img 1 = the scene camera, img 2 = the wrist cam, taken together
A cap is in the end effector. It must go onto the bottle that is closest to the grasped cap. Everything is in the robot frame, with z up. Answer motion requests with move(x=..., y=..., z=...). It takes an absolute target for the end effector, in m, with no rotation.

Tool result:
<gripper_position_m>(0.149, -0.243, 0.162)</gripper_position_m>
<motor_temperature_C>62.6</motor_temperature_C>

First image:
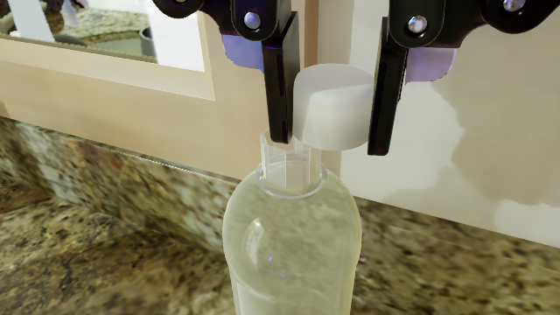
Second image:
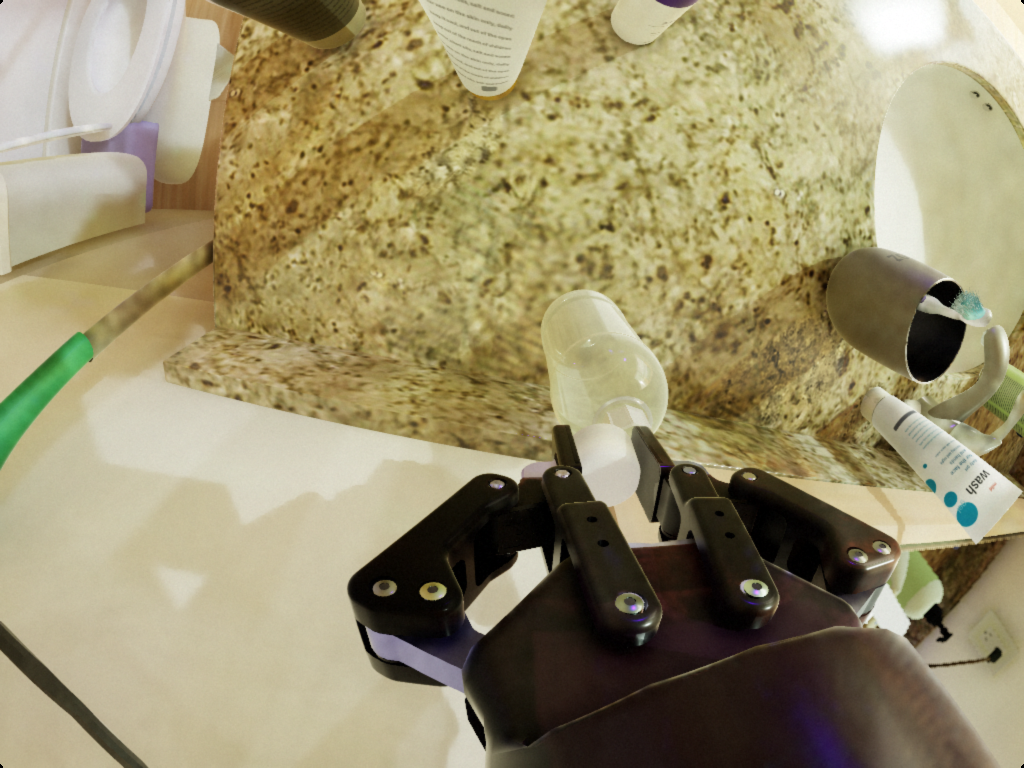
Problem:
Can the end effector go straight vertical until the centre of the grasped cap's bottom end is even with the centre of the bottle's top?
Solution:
move(x=0.149, y=-0.243, z=0.158)
